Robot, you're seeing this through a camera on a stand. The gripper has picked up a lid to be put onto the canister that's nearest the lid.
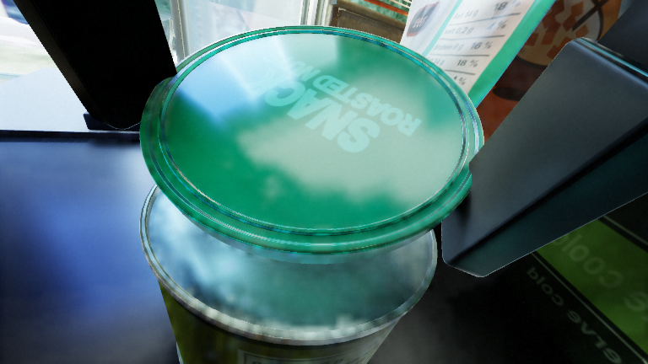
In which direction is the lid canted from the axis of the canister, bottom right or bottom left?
Right
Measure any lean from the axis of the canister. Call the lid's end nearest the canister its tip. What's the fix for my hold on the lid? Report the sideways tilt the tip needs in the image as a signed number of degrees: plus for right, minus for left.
-7°
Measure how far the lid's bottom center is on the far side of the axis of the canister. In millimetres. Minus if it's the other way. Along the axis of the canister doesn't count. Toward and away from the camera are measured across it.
6.4
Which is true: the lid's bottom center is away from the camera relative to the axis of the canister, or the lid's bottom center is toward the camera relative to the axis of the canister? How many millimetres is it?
Away, 6.4 mm
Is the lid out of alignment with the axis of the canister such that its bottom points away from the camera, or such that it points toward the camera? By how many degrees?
Away, 24°
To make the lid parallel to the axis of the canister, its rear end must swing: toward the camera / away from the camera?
Away
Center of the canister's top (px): (305, 192)
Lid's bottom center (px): (318, 111)
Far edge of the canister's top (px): (314, 143)
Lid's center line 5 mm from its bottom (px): (319, 96)
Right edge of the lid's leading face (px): (466, 129)
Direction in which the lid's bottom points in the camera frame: [-0.06, 0.56, 0.83]
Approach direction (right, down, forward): [-0.20, 0.83, 0.52]
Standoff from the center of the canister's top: 24.9 mm
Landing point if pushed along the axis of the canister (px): (305, 181)
